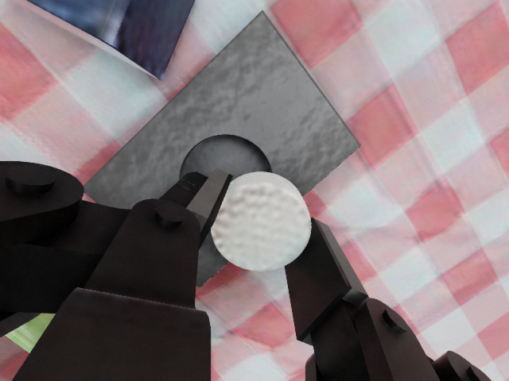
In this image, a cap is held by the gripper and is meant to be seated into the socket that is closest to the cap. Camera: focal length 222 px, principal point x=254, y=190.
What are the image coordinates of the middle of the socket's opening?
x=227, y=182
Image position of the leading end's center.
x=260, y=214
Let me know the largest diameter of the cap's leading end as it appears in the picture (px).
89 px
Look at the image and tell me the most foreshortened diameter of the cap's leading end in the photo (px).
80 px
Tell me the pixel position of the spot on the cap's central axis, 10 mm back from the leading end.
x=260, y=226
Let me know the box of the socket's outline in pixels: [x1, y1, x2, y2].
[179, 134, 273, 226]
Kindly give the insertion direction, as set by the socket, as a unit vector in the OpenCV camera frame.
[-0.11, -0.23, 0.97]
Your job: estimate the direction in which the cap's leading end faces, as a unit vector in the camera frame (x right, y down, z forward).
[0.01, -0.34, 0.94]
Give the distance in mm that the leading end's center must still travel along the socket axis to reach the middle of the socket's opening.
Hard to tell when looking along the axis: probably 4 to 15 mm. A look from the side would help.
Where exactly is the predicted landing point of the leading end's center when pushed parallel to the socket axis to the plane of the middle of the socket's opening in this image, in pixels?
x=257, y=206
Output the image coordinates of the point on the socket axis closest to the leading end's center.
x=226, y=187
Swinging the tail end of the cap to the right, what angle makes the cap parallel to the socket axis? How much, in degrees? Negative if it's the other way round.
7
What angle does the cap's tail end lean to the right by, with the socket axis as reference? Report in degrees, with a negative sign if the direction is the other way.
-7
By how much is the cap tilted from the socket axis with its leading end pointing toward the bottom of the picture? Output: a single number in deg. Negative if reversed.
-7
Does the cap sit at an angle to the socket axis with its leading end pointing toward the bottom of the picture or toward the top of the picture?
Up
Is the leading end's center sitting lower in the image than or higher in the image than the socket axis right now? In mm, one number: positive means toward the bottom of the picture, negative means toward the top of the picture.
11
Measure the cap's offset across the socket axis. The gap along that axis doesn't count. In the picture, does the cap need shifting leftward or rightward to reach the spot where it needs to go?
It needs shifting leftward.
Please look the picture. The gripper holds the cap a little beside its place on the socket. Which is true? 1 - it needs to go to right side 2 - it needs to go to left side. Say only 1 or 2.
2
